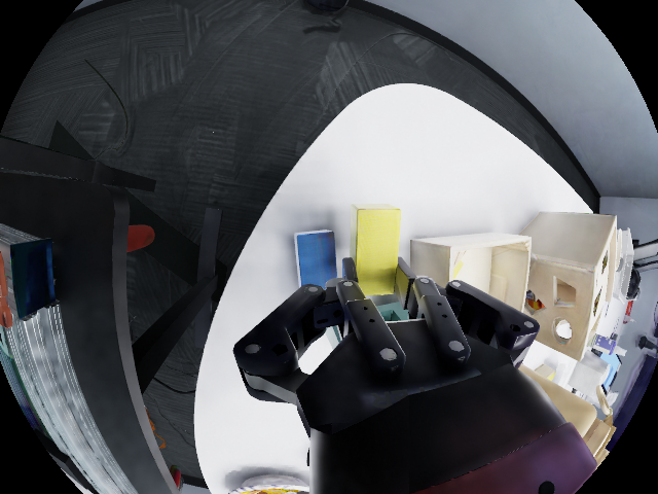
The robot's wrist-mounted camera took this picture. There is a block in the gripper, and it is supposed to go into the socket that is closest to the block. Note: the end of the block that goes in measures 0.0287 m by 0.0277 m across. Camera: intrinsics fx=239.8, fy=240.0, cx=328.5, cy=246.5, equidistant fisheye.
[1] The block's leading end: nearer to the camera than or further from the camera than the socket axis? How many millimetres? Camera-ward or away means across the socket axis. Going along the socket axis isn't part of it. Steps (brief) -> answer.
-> Leading end at [370, 286], socket at [383, 323]
Gap along the axis ≈ 30.6 mm
Pushed straight in, it lands at [368, 319]
Its miss has a component of 2.3 px further from the camera
Scale that way ≈ 0.77 px/mm
Offset = 2.3 / 0.77 = 3.0 mm
Answer: Further, 3.0 mm
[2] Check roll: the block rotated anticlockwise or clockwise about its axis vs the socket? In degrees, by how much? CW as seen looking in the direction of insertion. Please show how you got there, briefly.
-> Across its leading end, its midline runs from [351, 287] to [388, 285]
Matched to the socket, that would run from [352, 289] to [387, 284]
So it's rolled about 10° clockwise
Answer: Clockwise, 10°
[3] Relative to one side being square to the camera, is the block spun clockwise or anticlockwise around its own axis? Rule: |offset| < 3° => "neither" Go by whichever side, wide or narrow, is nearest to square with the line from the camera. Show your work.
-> Across its leading end, its midline runs from [351, 287] to [388, 285]
Square to the camera, that would run from [351, 285] to [389, 287]
So it's rolled about 14° anticlockwise
Answer: Anticlockwise
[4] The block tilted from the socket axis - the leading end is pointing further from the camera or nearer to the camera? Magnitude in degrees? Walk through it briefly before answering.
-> If it were straight, the block would be seen about 60° from end-on
It's seen about 63° from end-on
Its rear end leans 63 - 60 = 3° further from the camera, so its leading end points nearer to the camera
Answer: Nearer, 3°
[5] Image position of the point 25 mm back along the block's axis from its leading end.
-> [372, 254]
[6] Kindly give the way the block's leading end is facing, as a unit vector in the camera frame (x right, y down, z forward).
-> [0.01, 0.96, 0.30]
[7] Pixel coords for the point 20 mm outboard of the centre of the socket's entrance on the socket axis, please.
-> [386, 302]
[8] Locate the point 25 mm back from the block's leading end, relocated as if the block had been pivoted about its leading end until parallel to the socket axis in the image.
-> [372, 255]
